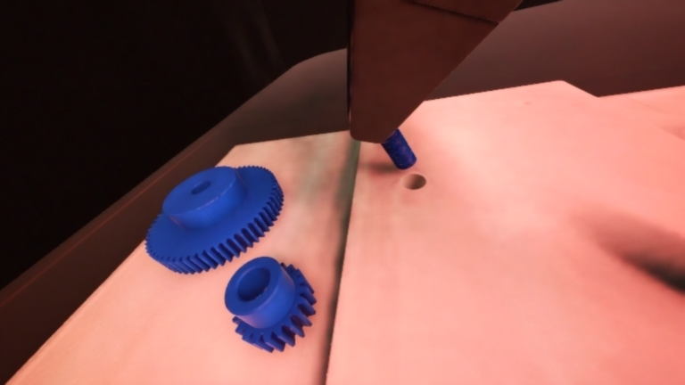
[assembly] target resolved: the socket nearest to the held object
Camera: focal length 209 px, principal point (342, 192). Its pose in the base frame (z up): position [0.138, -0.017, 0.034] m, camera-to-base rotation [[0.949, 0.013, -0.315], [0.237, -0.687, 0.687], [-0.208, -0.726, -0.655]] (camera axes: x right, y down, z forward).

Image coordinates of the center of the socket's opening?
(413, 181)

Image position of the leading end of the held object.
(406, 162)

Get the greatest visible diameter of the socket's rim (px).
25 px

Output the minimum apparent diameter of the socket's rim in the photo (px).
15 px

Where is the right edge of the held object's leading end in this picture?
(416, 158)

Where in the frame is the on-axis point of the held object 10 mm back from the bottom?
(394, 144)

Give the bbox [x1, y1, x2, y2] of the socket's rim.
[400, 173, 425, 189]

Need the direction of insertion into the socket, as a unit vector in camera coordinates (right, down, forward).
[0.21, 0.73, 0.66]

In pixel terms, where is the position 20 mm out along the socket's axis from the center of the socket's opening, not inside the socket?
(413, 132)

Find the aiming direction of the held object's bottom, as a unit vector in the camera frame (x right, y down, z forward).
[0.60, 0.60, 0.53]

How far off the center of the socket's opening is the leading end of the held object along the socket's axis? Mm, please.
4 mm

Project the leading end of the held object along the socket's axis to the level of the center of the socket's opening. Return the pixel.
(406, 170)

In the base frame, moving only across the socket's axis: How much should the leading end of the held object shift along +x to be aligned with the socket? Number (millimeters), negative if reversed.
2

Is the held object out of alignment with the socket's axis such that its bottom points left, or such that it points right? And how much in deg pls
Right, 24°

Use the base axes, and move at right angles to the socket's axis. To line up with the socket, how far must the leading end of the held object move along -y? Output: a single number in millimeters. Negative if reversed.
7

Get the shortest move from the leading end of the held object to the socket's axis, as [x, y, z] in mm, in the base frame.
[2.5, -7.0, 0.0]

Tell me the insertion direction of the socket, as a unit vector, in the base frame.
[0.00, 0.00, -1.00]

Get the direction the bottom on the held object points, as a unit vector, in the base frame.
[0.41, 0.10, -0.91]

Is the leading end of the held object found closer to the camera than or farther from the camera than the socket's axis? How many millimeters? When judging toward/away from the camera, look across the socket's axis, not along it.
Farther, 7 mm

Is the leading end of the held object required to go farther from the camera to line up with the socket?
No
